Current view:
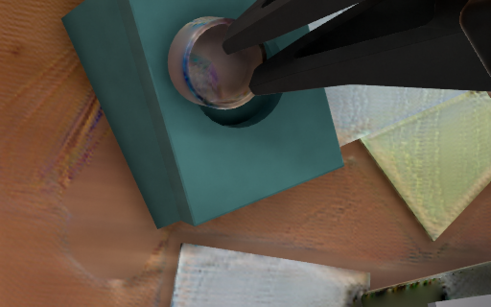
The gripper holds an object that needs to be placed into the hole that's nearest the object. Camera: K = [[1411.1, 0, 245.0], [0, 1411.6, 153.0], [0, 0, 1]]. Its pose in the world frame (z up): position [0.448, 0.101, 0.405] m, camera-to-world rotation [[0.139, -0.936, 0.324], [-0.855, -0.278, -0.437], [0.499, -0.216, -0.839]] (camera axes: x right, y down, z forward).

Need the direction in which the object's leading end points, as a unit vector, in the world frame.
[0.35, 0.00, -0.94]

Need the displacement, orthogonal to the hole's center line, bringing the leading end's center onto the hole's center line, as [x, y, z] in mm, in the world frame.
[-0.9, -13.6, -0.4]

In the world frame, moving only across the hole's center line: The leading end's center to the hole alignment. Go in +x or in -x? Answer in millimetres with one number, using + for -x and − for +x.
0.9

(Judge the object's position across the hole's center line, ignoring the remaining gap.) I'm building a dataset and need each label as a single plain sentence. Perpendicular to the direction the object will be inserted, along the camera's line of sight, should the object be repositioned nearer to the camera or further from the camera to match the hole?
It should be repositioned further from the camera.
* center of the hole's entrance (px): (239, 76)
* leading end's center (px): (209, 61)
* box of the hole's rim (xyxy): [191, 24, 285, 127]
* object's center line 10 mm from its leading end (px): (222, 63)
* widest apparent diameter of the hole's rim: 104 px
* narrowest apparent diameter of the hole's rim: 94 px
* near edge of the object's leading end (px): (168, 53)
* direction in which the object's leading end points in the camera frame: [-0.41, -0.13, 0.90]

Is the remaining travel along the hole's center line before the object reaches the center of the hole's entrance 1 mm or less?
no
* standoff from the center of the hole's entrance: 5.5 mm
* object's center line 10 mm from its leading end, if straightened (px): (222, 63)
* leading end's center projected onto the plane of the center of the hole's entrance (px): (201, 59)
